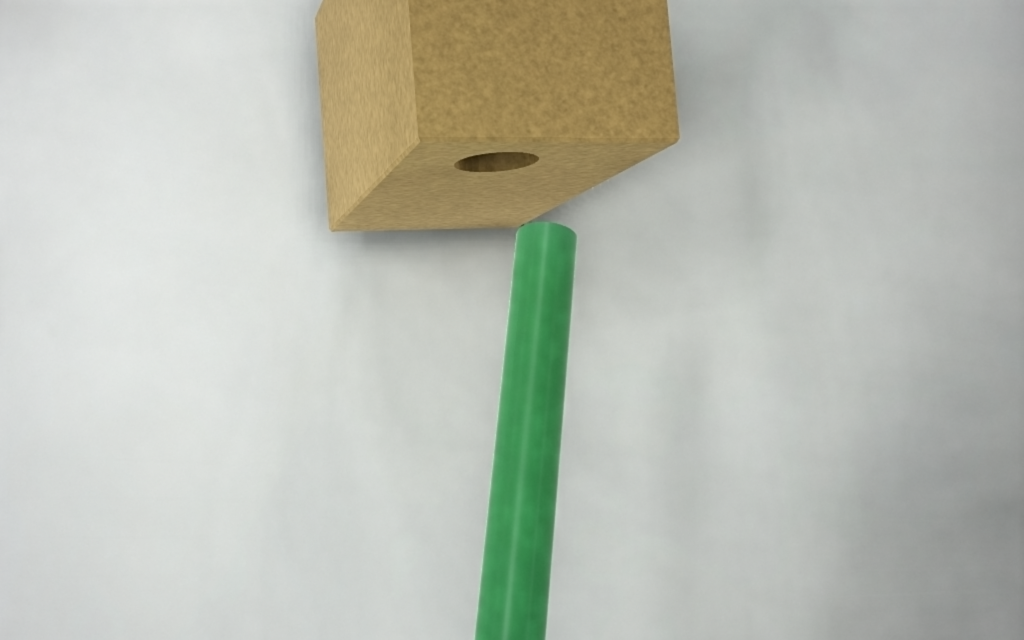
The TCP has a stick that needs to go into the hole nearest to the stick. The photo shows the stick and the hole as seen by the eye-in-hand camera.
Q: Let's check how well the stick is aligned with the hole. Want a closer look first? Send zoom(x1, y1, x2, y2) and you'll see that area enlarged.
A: zoom(330, 60, 690, 420)
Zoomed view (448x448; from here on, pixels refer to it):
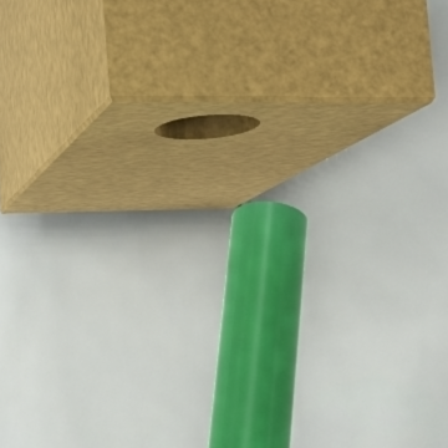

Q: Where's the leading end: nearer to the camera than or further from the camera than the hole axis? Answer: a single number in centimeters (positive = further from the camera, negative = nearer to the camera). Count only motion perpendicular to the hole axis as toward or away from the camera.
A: -0.75

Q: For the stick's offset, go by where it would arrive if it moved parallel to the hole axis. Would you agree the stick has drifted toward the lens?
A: Yes

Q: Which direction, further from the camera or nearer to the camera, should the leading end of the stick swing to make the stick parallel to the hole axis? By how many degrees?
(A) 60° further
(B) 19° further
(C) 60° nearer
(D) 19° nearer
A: D

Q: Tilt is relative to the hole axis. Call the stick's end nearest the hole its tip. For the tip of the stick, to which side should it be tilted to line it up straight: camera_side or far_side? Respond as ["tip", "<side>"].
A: ["tip", "camera_side"]

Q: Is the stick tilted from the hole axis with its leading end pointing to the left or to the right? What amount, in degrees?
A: right, 10°

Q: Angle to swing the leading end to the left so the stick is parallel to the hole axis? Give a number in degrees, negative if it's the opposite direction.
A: 10

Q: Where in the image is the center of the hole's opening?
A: [207, 127]

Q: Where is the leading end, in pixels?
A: [270, 219]

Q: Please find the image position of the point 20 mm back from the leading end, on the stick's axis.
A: [252, 398]

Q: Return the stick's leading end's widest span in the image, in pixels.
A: 76 px

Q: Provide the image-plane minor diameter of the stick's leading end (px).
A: 36 px

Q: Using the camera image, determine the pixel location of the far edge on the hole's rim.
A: [209, 138]

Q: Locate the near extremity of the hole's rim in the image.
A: [205, 115]

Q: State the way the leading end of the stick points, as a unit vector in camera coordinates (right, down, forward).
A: [0.10, -0.91, 0.39]

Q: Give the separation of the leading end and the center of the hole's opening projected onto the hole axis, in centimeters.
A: 1.20 cm

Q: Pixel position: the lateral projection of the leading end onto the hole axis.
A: [215, 234]

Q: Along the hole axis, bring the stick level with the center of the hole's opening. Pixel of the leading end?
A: [260, 107]

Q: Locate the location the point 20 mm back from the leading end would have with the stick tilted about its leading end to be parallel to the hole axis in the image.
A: [285, 410]

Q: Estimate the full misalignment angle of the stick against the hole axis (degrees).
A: 22°
